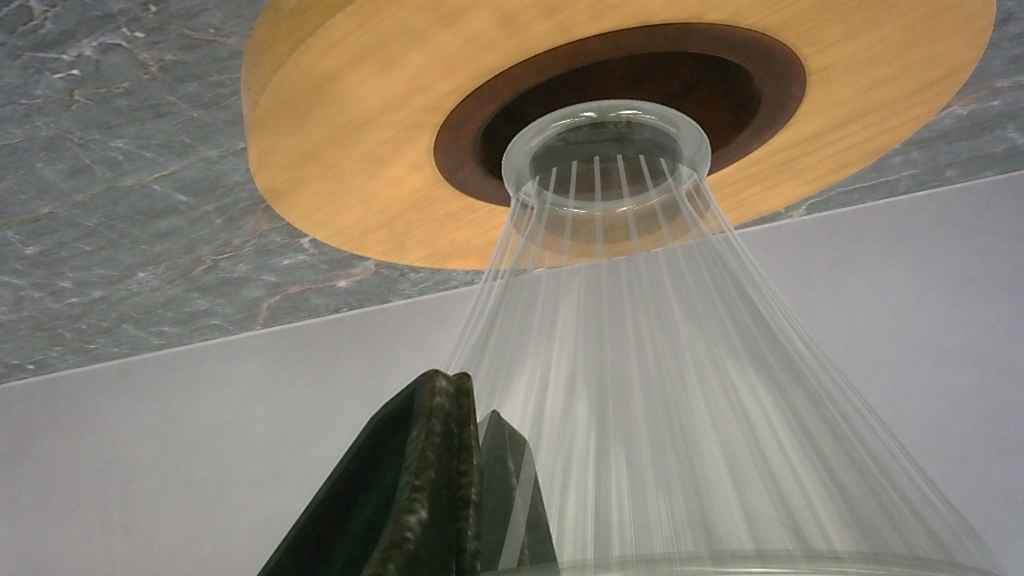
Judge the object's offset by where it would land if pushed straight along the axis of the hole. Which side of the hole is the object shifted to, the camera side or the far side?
The camera side, 2 mm.
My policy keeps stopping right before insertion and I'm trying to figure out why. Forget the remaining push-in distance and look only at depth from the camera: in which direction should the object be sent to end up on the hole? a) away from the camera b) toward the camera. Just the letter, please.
a
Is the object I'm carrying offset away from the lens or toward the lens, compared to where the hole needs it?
It's offset toward the lens.
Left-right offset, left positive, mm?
3 mm
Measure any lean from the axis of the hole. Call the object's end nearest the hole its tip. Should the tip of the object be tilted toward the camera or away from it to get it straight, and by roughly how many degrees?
Toward the camera, 8°
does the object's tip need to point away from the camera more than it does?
no
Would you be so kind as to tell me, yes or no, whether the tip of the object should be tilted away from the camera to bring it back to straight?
No
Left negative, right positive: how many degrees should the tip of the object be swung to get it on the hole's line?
-6°
